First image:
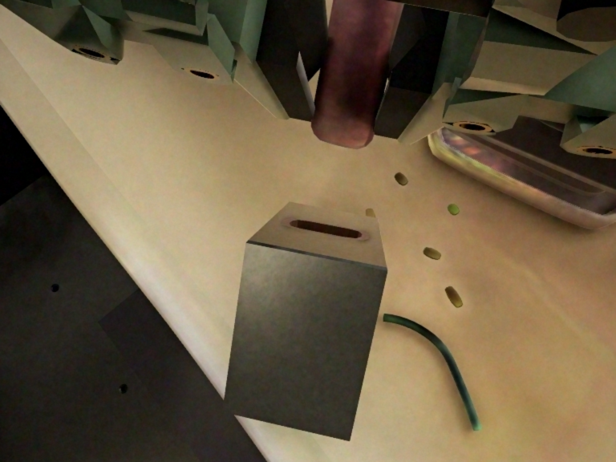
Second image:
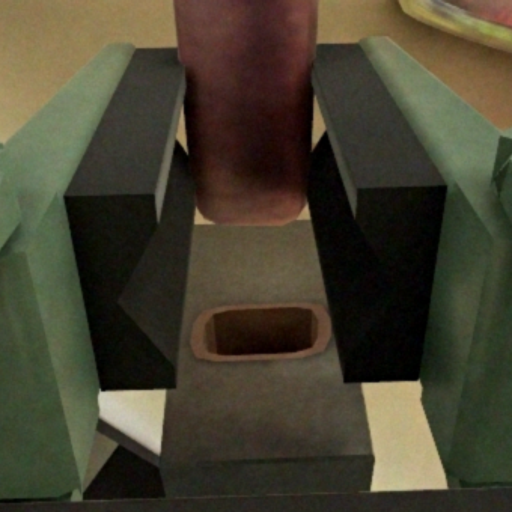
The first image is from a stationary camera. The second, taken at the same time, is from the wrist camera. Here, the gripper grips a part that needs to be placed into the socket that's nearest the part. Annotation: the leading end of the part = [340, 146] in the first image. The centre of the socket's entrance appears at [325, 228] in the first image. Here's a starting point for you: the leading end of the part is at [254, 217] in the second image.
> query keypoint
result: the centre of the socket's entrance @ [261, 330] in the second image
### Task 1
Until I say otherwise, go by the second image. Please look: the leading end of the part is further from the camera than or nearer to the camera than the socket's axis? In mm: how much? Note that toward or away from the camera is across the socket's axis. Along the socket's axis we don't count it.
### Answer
2.6 mm further
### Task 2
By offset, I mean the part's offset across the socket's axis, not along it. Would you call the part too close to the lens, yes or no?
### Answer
No
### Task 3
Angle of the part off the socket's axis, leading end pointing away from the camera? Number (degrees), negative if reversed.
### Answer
0
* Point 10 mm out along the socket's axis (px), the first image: [332, 195]
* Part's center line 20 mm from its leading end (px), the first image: [354, 73]
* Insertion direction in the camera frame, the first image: [-0.17, 0.96, 0.23]
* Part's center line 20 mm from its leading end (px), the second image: [251, 104]
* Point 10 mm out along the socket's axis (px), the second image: [259, 291]
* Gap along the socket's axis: 24.0 mm
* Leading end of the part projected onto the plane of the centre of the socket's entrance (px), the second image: [259, 320]
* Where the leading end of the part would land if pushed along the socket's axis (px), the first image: [326, 226]
